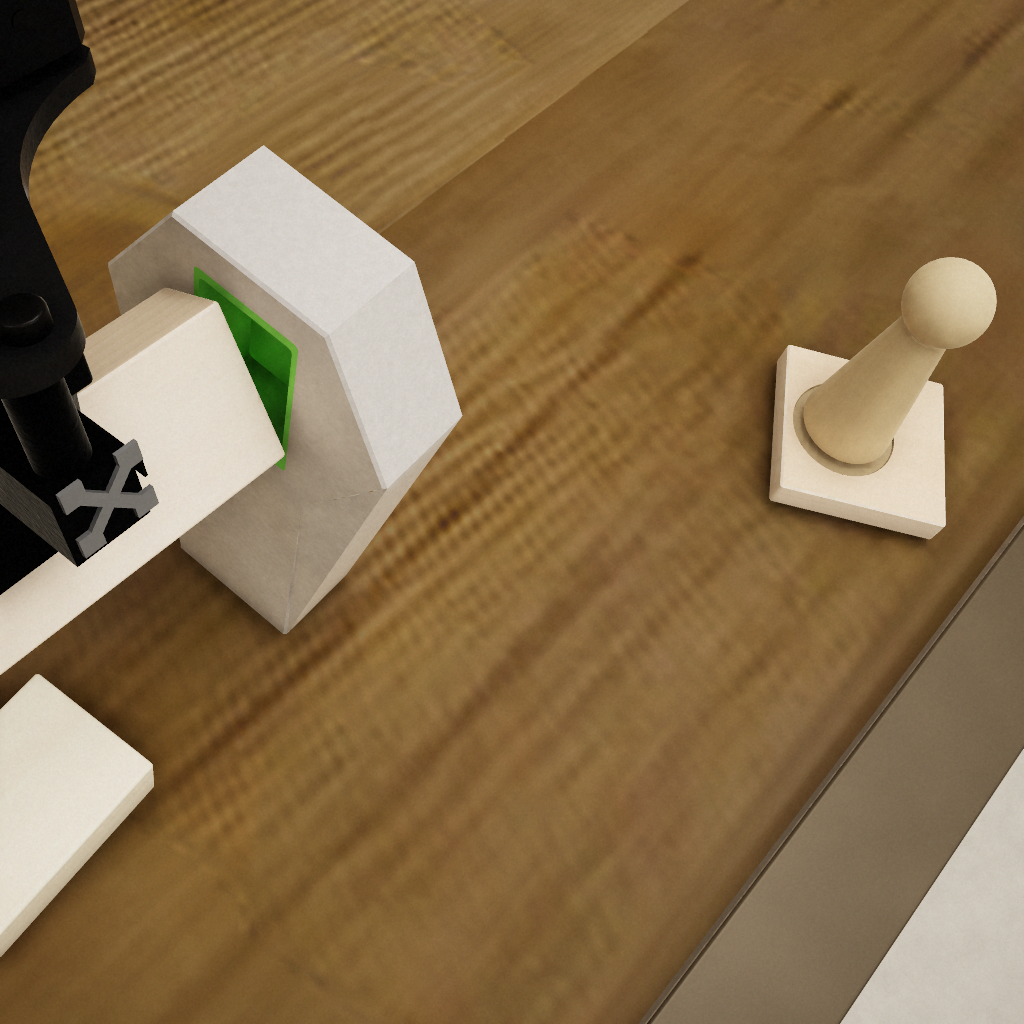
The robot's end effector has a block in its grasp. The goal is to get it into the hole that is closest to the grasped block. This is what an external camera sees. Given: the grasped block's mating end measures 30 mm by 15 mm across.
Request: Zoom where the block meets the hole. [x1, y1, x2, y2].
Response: [0, 130, 420, 550]
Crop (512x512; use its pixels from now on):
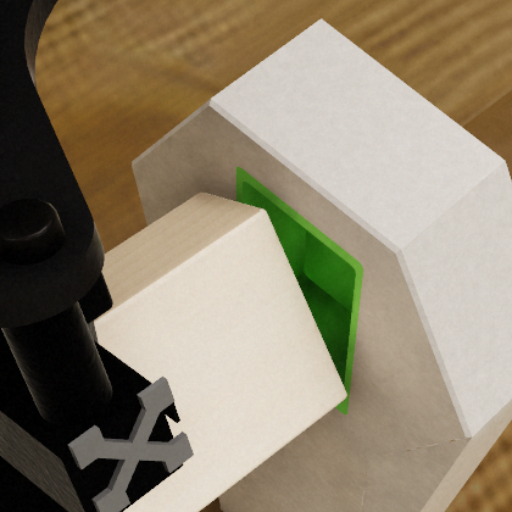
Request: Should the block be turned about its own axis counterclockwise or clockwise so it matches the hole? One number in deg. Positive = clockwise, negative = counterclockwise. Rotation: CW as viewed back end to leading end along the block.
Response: 35.3
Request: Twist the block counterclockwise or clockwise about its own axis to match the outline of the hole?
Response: Clockwise
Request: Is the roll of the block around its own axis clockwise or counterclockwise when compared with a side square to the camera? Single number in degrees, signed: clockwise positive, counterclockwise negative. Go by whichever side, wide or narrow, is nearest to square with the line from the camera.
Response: 28.9
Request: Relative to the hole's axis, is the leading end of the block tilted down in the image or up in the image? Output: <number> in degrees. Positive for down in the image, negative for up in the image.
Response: 3.9
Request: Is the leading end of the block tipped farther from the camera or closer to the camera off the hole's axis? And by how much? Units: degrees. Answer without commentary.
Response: Closer, 0.9 degrees
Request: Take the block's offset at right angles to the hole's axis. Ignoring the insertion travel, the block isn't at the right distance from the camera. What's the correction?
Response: Move it farther from the camera.
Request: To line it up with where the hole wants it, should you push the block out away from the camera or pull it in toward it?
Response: Push out
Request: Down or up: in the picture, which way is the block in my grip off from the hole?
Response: up
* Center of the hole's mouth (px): (295, 298)
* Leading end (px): (277, 295)
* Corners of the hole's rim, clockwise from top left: (242, 178), (356, 269), (341, 405), (242, 324)
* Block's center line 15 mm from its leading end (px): (189, 357)
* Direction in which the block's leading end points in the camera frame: [0.65, -0.58, 0.48]
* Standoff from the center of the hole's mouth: 2.6 mm
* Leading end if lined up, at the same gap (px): (281, 310)
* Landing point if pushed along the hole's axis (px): (291, 283)
